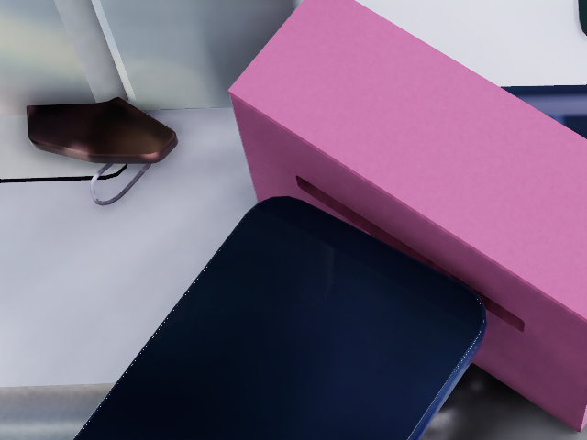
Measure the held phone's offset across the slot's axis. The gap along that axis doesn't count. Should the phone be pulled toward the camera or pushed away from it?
pushed
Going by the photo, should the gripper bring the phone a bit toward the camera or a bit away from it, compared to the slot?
A bit away from the camera, 4 mm.
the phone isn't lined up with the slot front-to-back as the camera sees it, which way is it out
forward, toward the camera
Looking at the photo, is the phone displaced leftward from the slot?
Yes
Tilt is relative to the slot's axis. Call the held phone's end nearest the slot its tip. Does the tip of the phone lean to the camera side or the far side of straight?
It leans to the far side, by 7°.
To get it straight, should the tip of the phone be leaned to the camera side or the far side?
Lean it 7° to the camera side.
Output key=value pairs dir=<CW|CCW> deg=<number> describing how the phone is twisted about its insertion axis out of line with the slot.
dir=CCW deg=4
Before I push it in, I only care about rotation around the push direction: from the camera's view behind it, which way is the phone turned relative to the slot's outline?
Counterclockwise
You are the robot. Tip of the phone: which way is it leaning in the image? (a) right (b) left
b
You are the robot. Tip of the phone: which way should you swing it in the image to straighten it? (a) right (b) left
a
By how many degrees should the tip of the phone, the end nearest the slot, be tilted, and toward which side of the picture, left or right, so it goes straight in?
2° to the right
